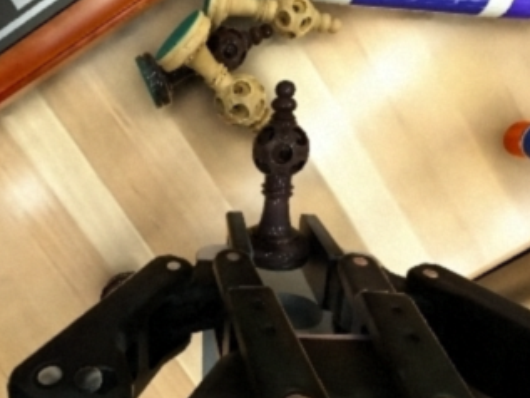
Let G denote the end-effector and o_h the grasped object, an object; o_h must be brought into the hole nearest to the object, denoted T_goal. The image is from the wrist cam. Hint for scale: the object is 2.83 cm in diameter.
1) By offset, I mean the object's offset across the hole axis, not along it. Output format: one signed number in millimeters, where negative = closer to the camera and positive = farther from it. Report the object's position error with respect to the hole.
-7
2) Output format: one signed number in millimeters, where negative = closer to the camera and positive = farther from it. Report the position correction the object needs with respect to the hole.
7
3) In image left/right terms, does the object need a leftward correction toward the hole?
No
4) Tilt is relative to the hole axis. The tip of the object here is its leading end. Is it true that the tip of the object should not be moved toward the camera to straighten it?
No
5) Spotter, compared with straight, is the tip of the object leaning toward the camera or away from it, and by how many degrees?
Away from the camera, 3°
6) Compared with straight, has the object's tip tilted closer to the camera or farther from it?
Farther from the camera.
